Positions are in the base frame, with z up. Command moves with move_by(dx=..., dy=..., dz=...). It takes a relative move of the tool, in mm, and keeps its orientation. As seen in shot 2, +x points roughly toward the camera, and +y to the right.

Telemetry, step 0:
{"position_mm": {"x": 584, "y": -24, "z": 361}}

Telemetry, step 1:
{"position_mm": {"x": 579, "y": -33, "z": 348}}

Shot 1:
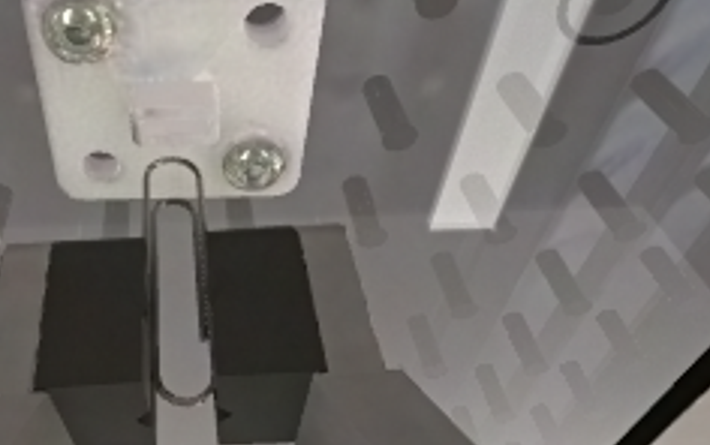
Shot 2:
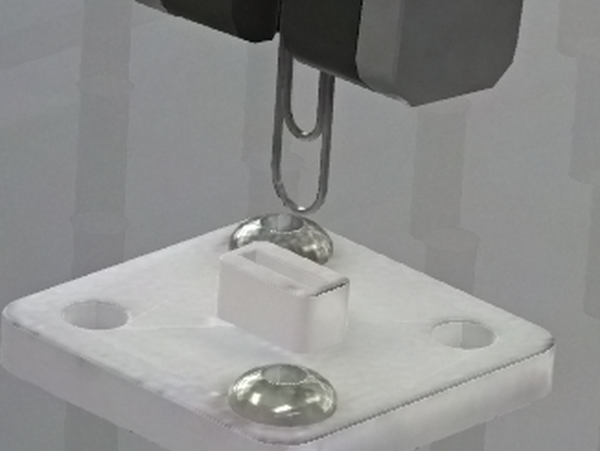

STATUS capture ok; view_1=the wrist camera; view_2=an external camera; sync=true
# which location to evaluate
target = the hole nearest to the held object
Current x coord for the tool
579
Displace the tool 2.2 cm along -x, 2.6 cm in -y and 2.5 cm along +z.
move_by(dx=-22, dy=-26, dz=25)
